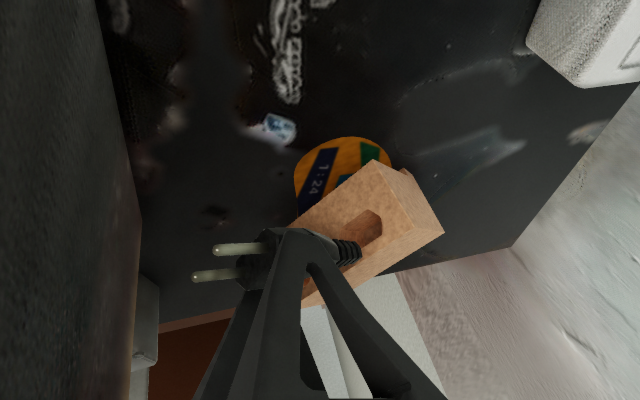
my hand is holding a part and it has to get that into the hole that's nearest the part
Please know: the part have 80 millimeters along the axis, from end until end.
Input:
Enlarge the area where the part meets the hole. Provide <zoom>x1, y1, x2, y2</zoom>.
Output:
<zoom>120, 120, 400, 400</zoom>
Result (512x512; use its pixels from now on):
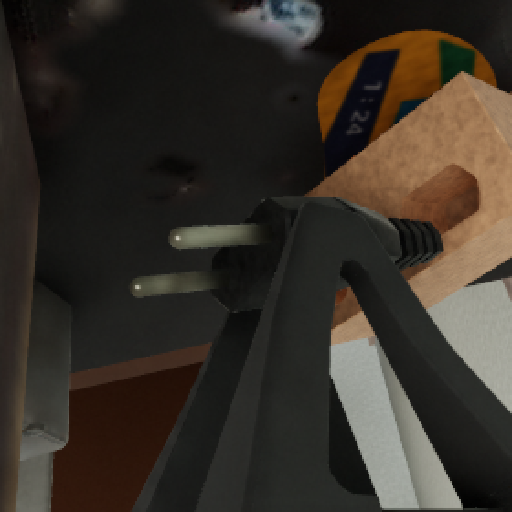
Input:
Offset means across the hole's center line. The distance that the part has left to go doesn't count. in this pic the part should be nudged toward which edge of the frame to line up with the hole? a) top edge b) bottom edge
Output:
a
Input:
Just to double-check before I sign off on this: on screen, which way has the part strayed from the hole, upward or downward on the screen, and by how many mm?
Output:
Downward, 10.5 mm
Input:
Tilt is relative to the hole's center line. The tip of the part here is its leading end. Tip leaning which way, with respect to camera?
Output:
Toward the camera.
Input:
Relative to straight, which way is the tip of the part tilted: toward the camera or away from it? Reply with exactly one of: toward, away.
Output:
toward
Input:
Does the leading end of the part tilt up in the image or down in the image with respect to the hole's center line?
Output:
Up
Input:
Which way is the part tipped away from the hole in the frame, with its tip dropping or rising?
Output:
rising
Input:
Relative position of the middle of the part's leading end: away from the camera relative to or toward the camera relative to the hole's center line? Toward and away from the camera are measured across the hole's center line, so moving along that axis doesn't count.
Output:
Away
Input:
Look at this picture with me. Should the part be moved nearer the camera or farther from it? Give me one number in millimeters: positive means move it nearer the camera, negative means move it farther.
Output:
+2.1 mm
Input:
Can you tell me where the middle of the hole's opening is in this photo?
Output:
(439, 204)
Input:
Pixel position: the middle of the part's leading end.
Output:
(428, 242)
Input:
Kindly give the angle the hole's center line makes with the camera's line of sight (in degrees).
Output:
28
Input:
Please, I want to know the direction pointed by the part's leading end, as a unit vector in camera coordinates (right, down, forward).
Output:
[0.72, 0.05, 0.69]
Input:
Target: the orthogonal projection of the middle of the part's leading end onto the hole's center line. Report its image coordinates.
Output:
(436, 204)
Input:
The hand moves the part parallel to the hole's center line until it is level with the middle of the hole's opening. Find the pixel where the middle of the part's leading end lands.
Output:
(430, 242)
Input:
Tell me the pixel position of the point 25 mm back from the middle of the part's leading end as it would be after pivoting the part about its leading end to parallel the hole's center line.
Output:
(378, 242)
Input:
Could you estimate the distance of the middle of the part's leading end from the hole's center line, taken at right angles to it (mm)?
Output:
10.7
